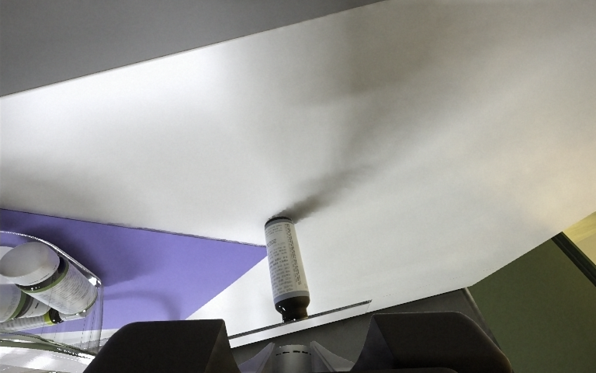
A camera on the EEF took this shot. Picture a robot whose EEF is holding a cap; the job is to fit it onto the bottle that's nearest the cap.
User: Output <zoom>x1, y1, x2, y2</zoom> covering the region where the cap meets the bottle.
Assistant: <zoom>250, 273, 350, 373</zoom>
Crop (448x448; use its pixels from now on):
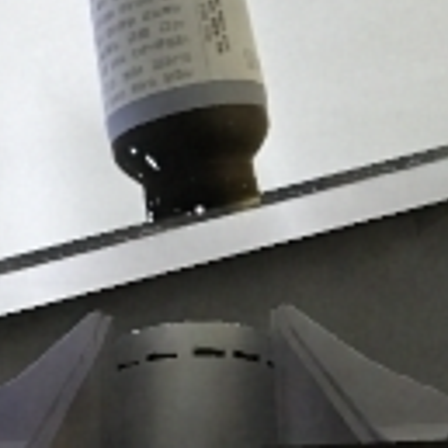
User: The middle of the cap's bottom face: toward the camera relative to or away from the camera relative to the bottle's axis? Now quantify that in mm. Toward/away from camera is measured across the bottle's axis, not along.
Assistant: Hard to tell from this view: probably between 5 mm toward and 7 mm away. I'd look again from closer, or from another side.
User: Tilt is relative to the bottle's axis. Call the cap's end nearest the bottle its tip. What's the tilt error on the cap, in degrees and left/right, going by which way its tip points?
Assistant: 9° right
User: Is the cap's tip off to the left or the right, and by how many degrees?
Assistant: The right, 9°
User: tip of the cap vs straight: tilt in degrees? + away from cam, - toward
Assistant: +10°
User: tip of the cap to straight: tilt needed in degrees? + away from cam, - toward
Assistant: -10°
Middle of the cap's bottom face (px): (192, 345)
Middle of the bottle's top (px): (204, 211)
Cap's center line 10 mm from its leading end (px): (194, 441)
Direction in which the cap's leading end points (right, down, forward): [-0.03, -0.67, 0.74]
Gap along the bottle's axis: 15 mm
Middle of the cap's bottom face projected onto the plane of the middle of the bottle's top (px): (171, 216)
